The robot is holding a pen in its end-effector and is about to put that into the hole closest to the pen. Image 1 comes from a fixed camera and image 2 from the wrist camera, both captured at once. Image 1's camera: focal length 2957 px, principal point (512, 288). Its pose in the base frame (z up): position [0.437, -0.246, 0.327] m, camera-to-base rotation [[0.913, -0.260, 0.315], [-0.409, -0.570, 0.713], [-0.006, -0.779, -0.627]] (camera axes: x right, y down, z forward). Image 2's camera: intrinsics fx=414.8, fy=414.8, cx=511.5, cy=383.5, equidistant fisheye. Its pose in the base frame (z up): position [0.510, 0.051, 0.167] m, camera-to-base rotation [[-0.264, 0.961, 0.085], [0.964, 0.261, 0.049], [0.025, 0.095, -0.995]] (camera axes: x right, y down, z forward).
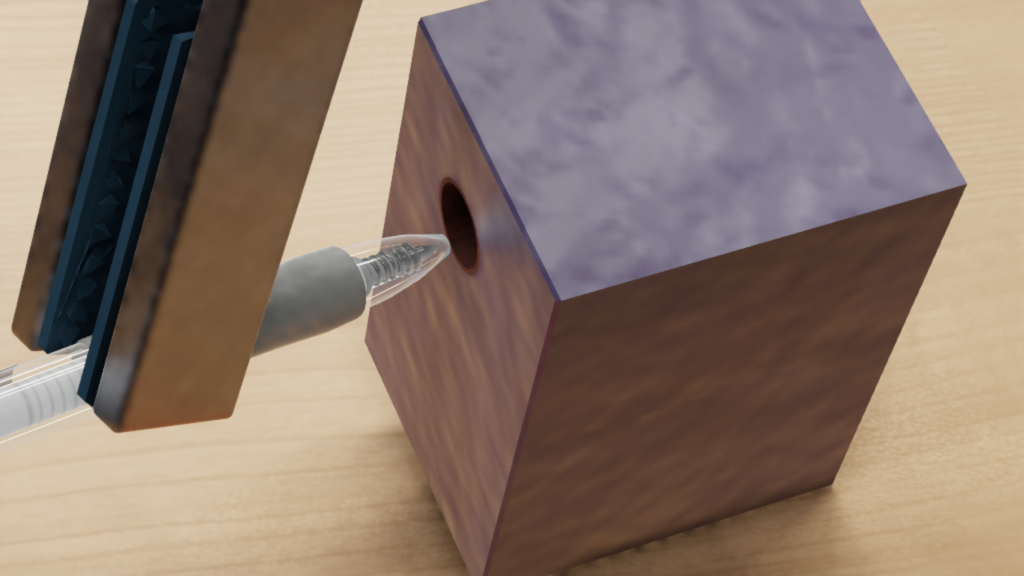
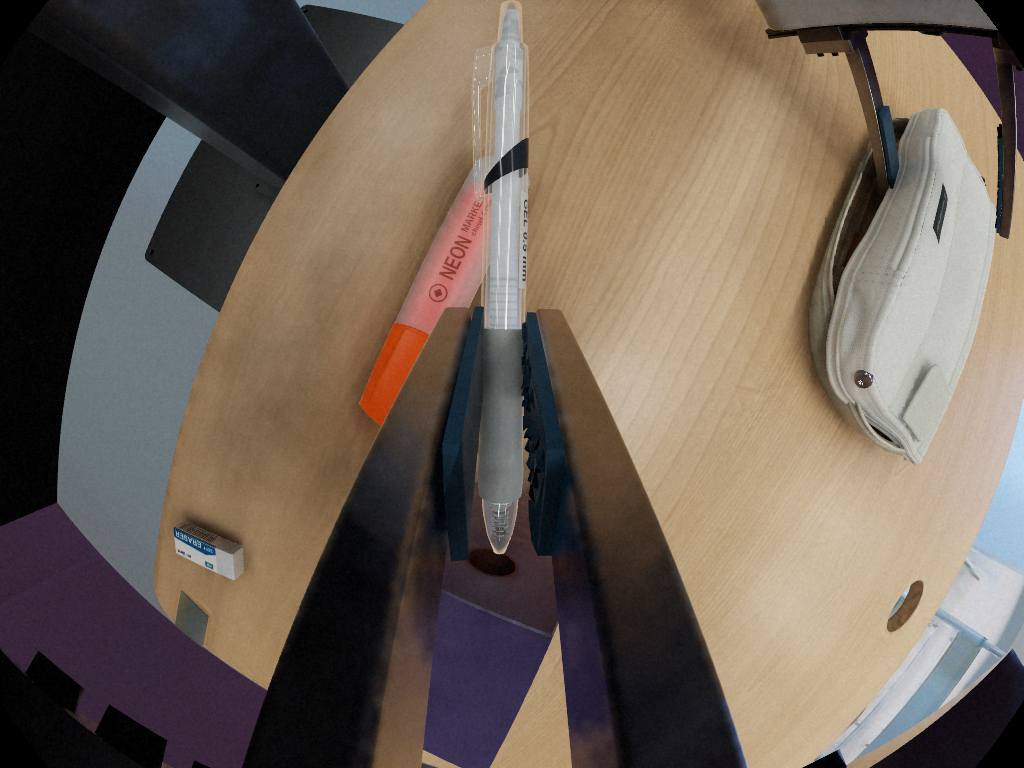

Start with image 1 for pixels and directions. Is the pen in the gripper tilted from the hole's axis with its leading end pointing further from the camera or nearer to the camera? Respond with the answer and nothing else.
Further
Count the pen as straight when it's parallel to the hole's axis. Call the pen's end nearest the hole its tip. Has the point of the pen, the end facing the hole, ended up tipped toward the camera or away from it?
Away from it
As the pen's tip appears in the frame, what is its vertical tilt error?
Tip tilted up
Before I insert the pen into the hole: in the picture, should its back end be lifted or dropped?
Lifted
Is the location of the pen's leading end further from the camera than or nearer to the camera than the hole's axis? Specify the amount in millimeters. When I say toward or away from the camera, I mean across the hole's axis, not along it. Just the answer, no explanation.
3.7 mm further
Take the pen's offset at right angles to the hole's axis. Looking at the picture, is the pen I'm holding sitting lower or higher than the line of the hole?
lower
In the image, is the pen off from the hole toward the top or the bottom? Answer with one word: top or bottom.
bottom
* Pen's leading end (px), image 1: (443, 244)
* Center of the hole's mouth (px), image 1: (459, 226)
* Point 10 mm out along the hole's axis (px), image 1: (394, 244)
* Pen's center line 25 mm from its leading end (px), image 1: (301, 298)
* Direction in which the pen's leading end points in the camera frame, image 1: [0.78, -0.31, 0.55]
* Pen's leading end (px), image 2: (499, 550)
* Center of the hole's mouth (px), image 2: (491, 562)
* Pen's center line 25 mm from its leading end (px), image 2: (500, 467)
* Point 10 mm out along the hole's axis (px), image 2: (501, 529)
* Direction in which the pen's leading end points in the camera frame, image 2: [-0.02, 0.98, 0.20]
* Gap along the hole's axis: 1.8 mm
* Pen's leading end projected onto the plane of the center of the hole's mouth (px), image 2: (497, 556)
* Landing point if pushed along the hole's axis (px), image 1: (455, 241)
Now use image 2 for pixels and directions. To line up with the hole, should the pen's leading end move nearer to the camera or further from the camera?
Nearer
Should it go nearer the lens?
Yes
